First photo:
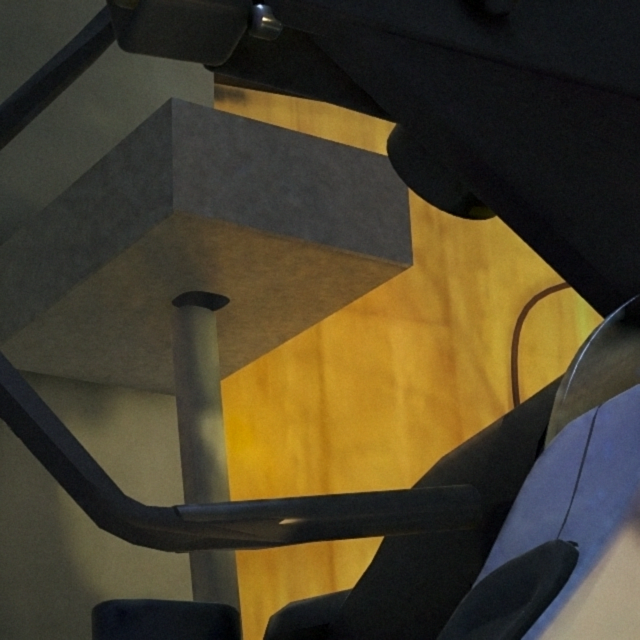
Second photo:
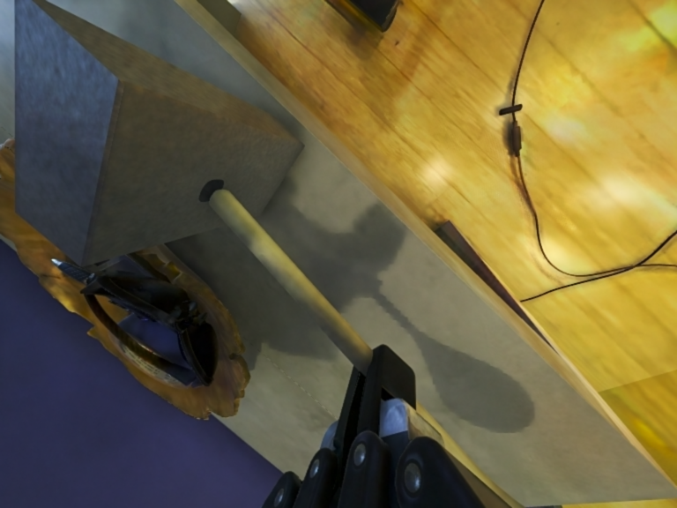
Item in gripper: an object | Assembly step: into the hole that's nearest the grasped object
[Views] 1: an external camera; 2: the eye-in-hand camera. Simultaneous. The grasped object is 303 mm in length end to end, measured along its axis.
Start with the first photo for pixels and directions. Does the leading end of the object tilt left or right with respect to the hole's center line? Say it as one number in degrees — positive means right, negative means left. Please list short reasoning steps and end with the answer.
Leading end at [192, 313]
50 mm back along its center line: [206, 497]
If it were straight, that would be at [195, 507]
The difference has a component of 10.8 px right
At about 4.22 px/mm, that's 10.8 / 4.22 = 2.6 mm
Its rear end leans asin(2.6 / 50) = 3° that way, so its leading end points left
Answer: -3
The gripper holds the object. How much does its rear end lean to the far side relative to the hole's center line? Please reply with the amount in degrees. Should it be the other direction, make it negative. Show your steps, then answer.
Leading end at [192, 313]
50 mm back along its center line: [206, 497]
If it were straight, that would be at [195, 507]
The difference has a component of 7.6 px to the near side
At about 1.18 px/mm, that's 7.6 / 1.18 = 6.4 mm
Its rear end leans asin(6.4 / 50) = 7° that way, so its leading end points to the far side
Answer: -7
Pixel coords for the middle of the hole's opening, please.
[200, 301]
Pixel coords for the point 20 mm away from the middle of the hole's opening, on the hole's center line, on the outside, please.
[202, 376]
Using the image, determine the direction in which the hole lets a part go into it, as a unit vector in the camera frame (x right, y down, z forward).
[-0.04, -0.93, 0.37]
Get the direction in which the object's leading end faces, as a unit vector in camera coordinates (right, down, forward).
[-0.10, -0.87, 0.48]
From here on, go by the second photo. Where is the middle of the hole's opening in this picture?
[211, 190]
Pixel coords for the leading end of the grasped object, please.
[218, 196]
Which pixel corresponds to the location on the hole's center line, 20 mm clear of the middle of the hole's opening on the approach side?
[243, 219]
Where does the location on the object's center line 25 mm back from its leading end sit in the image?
[251, 233]
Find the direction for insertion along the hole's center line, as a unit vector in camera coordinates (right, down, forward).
[-0.74, -0.68, -0.06]
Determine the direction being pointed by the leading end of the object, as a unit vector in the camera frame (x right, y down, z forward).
[-0.68, -0.73, 0.06]
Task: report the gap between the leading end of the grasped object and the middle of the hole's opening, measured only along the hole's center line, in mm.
2.7 mm
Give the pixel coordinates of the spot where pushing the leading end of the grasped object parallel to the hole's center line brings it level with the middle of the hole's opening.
[213, 192]
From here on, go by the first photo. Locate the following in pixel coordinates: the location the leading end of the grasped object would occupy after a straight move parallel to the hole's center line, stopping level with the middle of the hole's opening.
[192, 303]
